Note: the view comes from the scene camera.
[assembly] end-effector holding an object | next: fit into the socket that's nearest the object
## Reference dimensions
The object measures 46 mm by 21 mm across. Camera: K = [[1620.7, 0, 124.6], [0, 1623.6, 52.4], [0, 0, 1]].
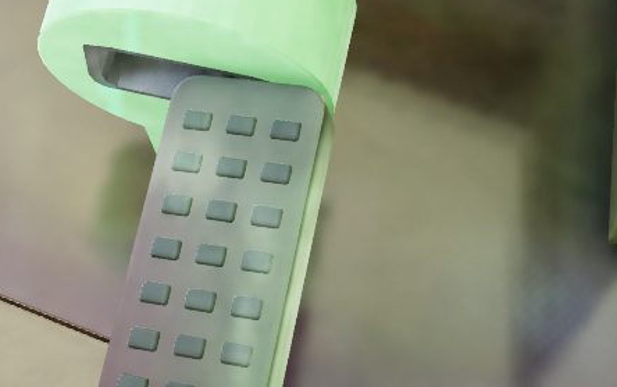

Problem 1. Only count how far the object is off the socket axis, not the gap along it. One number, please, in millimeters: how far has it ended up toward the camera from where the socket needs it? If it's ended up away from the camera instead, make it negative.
+11.5 mm
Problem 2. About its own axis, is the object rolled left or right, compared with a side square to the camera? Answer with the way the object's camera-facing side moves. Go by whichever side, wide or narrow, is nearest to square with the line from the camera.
Left
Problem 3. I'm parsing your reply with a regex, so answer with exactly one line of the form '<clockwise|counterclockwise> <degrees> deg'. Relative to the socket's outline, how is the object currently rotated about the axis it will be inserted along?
counterclockwise 13 deg
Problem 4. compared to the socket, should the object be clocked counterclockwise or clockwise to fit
clockwise
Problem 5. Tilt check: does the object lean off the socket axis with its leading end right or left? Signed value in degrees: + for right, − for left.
-1
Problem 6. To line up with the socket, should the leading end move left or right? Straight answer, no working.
Left
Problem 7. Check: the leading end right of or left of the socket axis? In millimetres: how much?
22.1 mm right
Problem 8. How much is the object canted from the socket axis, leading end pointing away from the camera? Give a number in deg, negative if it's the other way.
1
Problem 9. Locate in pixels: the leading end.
(258, 92)
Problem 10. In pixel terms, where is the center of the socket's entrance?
(183, 83)
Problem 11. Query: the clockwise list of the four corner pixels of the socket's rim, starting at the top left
(96, 47), (269, 83), (267, 118), (103, 83)
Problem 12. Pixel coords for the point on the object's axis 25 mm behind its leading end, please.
(240, 171)
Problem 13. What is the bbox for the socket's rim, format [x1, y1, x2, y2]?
[96, 47, 269, 118]
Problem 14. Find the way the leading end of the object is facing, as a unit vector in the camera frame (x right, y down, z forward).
[0.24, -0.89, 0.40]
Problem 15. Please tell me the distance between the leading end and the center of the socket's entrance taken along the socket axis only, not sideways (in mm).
1.7
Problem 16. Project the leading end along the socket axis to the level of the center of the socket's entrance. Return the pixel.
(260, 87)
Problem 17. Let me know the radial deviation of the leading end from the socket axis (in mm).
24.9
